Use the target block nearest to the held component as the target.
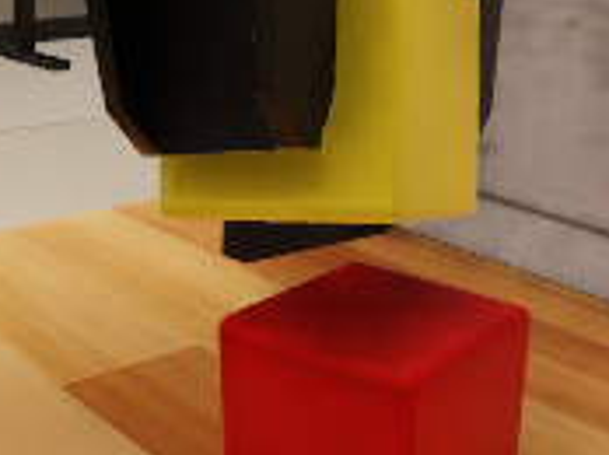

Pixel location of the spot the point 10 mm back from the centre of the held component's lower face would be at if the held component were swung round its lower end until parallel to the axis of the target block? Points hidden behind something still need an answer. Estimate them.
[329, 136]
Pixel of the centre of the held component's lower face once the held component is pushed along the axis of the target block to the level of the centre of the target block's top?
[324, 314]
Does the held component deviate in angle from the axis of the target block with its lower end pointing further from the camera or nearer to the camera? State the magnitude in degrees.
15° nearer
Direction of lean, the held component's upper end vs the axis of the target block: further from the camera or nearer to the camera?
further
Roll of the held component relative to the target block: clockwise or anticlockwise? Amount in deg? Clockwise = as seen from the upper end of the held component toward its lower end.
13° anticlockwise
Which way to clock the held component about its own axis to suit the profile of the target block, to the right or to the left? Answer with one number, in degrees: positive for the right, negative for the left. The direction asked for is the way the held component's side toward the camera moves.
-13
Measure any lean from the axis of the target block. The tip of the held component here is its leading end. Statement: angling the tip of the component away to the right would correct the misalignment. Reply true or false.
false
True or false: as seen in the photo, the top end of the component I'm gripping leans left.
True
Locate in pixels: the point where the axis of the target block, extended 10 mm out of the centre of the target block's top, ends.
[382, 234]
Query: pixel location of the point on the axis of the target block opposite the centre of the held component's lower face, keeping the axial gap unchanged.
[383, 214]
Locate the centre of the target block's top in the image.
[379, 310]
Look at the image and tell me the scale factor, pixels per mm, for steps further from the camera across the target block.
3.0
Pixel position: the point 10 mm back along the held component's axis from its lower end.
[327, 134]
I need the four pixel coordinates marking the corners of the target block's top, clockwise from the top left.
[213, 315], [354, 256], [536, 305], [412, 381]
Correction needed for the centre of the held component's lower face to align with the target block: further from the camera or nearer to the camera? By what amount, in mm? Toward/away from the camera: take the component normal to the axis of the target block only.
2 mm further
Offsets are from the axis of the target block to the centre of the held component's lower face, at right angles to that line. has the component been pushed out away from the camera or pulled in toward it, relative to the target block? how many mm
pulled in toward the camera, 2 mm
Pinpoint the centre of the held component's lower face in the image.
[326, 217]
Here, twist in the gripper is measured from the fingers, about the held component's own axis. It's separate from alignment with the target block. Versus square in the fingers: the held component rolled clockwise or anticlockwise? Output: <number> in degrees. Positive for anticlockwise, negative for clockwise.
6
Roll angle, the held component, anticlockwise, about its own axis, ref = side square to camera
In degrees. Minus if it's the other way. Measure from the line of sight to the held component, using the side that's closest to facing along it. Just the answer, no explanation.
-25
